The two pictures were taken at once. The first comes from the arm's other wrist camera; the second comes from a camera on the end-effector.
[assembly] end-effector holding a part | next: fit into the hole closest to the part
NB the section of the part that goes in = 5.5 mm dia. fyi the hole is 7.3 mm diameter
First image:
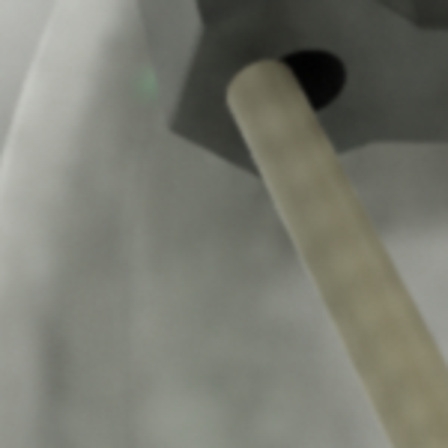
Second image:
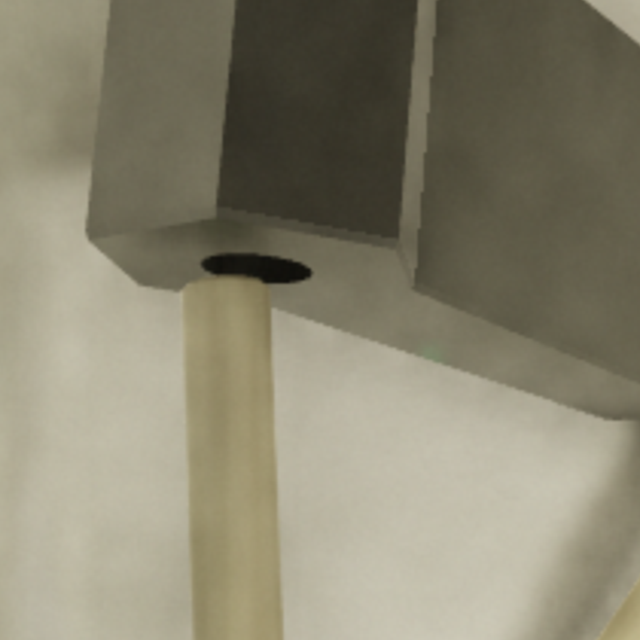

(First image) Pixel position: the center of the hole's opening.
(302, 83)
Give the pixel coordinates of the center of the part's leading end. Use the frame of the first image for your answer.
(258, 84)
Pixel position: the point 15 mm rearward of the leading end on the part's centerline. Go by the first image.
(327, 221)
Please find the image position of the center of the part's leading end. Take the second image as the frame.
(225, 283)
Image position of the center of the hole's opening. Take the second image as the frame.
(256, 269)
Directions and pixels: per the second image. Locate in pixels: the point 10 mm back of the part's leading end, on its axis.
(230, 445)
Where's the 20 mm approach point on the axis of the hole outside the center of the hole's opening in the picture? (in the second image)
(228, 575)
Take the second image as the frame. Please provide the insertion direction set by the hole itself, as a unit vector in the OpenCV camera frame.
[0.09, -0.99, 0.12]
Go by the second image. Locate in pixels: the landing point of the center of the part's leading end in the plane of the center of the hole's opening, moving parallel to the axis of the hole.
(228, 246)
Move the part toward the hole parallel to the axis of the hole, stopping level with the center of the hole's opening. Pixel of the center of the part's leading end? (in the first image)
(252, 62)
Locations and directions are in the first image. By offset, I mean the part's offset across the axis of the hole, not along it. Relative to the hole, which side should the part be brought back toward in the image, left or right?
Right
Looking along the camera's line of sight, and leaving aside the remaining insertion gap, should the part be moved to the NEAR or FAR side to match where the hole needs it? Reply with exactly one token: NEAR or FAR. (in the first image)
FAR
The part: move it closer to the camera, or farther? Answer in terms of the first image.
Farther
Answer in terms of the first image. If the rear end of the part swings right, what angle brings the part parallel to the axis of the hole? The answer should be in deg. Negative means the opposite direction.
-7
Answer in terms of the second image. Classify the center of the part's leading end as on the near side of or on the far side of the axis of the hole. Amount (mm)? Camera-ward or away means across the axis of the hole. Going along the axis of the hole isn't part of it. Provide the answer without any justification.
near side, 5 mm
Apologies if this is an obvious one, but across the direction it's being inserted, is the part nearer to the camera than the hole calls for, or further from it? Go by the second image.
nearer
